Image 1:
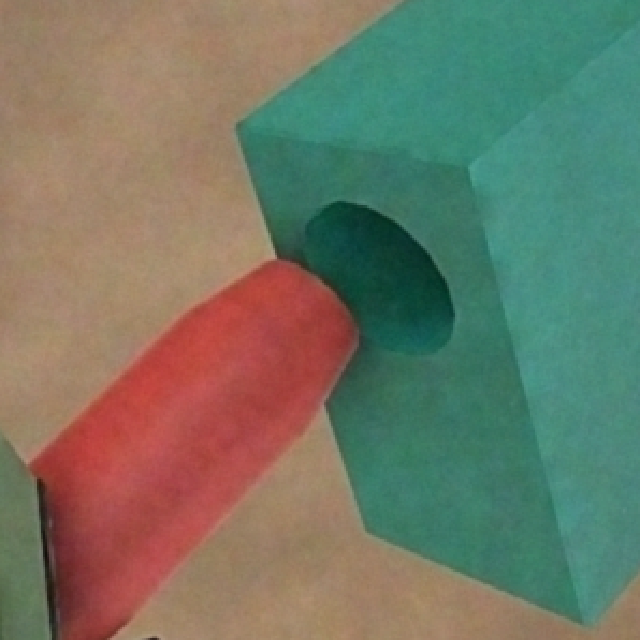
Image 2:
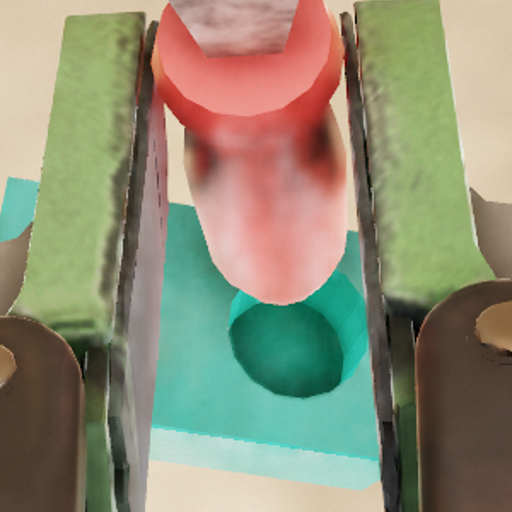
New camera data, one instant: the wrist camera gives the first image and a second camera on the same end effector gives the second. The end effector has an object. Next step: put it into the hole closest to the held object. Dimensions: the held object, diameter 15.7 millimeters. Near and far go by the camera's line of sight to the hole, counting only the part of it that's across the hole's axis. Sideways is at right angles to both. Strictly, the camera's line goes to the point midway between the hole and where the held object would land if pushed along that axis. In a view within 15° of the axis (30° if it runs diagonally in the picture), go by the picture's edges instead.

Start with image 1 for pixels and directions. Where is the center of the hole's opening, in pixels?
(376, 280)

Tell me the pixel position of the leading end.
(308, 306)

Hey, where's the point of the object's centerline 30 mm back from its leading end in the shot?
(96, 524)

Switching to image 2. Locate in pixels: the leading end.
(281, 256)

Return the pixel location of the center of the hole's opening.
(298, 326)

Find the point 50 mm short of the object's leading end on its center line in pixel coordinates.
(253, 93)

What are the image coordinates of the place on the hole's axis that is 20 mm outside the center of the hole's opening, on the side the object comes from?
(316, 292)

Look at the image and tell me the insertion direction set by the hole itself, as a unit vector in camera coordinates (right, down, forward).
[-0.10, 0.32, 0.94]

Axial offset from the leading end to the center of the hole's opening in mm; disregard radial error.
2.3 mm

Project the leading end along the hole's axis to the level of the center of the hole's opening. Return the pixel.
(279, 260)

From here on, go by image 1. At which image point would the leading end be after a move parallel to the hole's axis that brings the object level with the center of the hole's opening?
(323, 293)

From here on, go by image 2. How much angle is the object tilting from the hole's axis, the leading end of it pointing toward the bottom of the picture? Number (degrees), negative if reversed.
3

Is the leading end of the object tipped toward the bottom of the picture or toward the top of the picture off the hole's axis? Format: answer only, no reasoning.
Down

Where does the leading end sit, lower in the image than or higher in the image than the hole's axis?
Higher

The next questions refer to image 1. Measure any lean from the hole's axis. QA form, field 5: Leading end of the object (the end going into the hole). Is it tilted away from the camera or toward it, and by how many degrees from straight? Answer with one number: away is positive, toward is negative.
-7°

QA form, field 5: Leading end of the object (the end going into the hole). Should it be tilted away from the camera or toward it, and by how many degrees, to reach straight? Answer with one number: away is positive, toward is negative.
7°

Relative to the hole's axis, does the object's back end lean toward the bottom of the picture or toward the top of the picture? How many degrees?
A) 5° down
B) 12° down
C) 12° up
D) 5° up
A

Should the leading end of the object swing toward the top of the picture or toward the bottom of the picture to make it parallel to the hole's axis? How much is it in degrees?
Down, 5°
